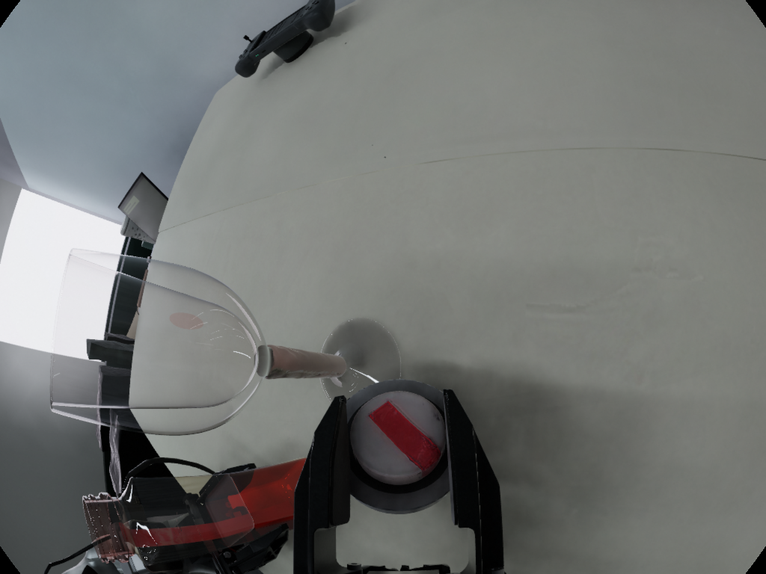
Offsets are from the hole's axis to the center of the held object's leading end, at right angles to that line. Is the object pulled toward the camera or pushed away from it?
pulled
